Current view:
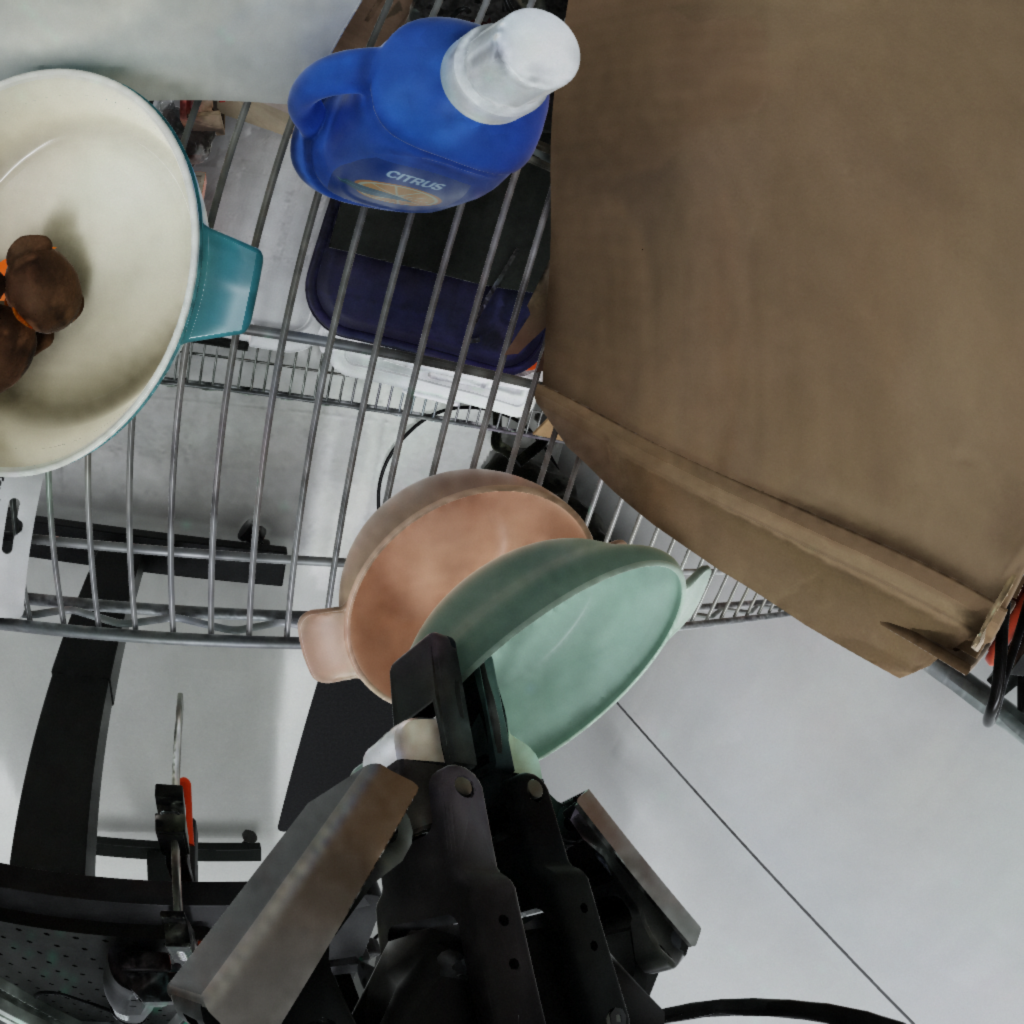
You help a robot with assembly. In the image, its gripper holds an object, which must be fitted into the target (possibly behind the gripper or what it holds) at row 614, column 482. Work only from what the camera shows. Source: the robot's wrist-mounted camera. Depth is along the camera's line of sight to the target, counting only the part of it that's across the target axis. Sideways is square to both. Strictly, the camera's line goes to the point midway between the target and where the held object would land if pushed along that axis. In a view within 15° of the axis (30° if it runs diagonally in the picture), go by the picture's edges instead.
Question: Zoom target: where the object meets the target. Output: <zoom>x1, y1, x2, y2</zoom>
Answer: <zoom>150, 350, 630, 830</zoom>
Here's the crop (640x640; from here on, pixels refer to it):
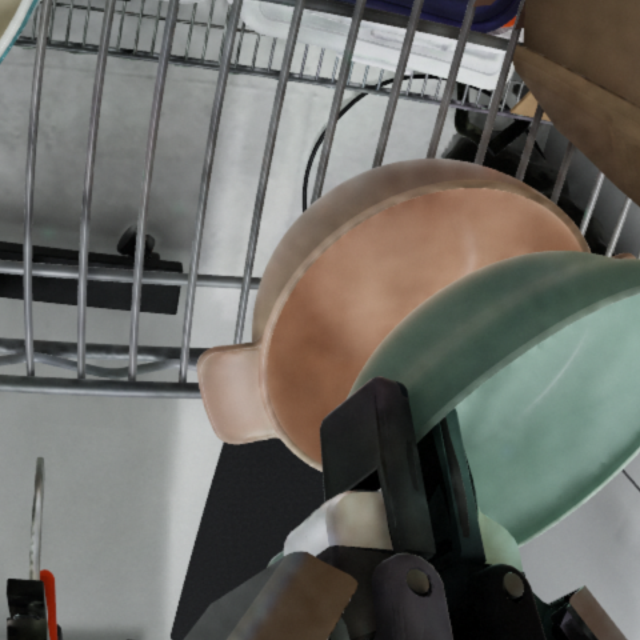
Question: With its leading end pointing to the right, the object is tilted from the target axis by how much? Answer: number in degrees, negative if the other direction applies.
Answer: -2
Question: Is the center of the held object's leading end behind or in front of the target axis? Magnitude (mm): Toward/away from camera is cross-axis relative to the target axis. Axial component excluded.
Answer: 12.7 mm in front
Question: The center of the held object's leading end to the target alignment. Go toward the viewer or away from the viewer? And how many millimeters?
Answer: 12.7 mm away
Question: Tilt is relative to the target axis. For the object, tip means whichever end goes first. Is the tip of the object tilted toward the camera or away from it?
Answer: toward
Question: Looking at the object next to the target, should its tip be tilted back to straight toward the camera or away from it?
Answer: Its tip should be tilted back away from the camera.
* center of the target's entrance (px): (443, 352)
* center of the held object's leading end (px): (469, 361)
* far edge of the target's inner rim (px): (509, 440)
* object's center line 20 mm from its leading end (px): (509, 411)
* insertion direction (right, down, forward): [-0.43, -0.41, 0.80]
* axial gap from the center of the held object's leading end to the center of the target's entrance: 23.3 mm
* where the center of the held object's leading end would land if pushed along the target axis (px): (438, 319)
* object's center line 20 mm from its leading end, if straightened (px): (501, 403)
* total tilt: 16°
